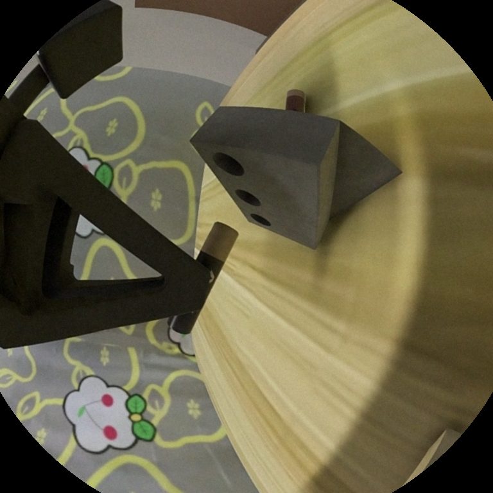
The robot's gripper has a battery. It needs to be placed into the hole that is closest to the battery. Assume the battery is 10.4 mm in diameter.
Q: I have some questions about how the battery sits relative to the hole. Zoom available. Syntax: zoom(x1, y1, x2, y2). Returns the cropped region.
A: zoom(160, 140, 300, 280)
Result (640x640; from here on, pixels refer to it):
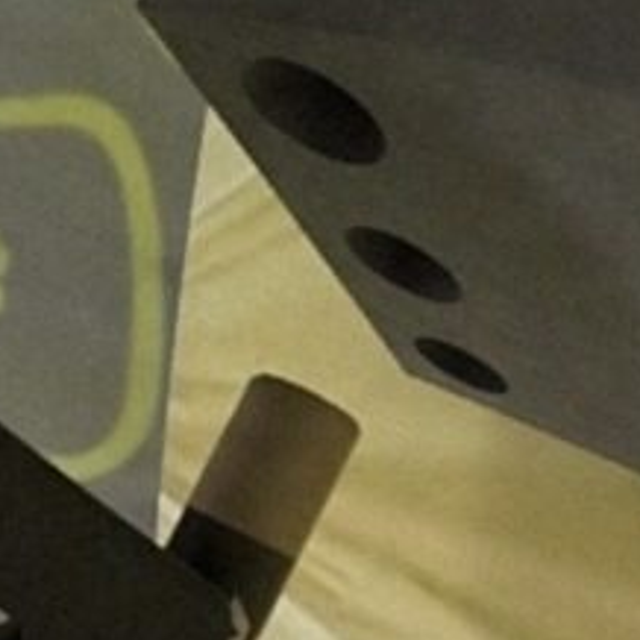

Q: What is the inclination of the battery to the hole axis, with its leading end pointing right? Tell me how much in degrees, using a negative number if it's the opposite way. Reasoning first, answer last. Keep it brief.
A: Leading end at (309, 400)
10 mm back along its center line: (254, 508)
If it were straight, that would be at (249, 505)
The difference has a component of 5.3 px right
At about 12.24 px/mm, that's 5.3 / 12.24 = 0.4 mm
Its tail end leans asin(0.4 / 10) = 2° that way, so its leading end points left
Answer: -2

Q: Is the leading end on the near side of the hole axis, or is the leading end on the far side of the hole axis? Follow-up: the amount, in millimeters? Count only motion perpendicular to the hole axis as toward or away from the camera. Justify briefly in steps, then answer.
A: Leading end at (309, 400), hole at (402, 265)
Gap along the axis ≈ 15.3 mm
Pushed straight in, it lands at (398, 249)
Its miss has a component of 11.6 px to the near side
Scale that way ≈ 3.88 px/mm
Offset = 11.6 / 3.88 = 3.0 mm
Answer: 3.0 mm to the near side

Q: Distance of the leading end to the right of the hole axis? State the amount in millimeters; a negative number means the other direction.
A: -1.1

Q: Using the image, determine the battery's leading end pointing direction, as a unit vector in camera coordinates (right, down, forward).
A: [0.44, -0.89, 0.12]

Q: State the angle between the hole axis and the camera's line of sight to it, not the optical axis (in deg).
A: 70

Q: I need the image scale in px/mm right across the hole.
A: 11.1
